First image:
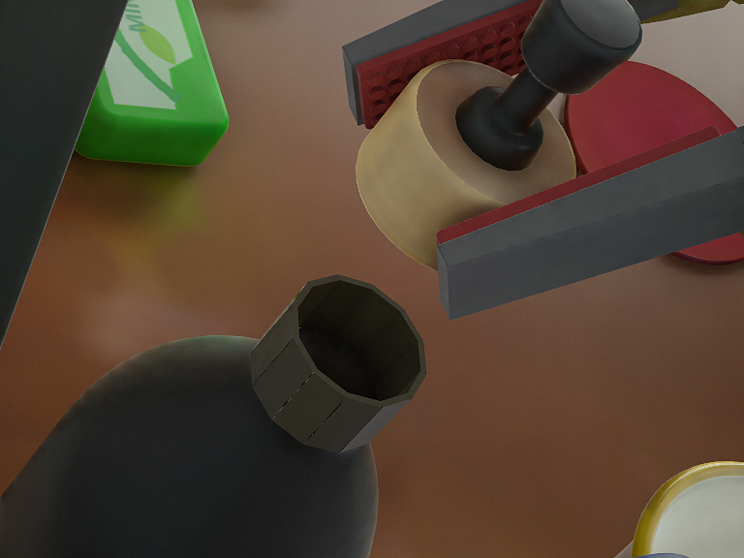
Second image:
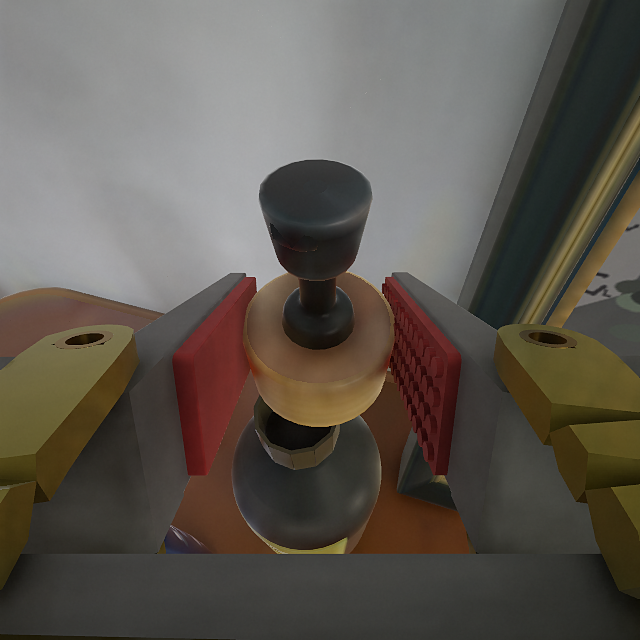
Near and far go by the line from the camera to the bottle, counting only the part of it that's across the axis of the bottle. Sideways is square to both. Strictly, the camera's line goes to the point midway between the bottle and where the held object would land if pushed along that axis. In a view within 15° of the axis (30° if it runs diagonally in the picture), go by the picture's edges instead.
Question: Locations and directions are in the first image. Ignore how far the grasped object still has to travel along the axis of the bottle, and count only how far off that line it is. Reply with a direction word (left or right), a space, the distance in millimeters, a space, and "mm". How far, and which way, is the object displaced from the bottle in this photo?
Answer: left 6.8 mm
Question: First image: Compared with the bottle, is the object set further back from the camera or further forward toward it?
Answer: Further back
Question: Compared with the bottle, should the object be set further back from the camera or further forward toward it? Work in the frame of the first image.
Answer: Further forward
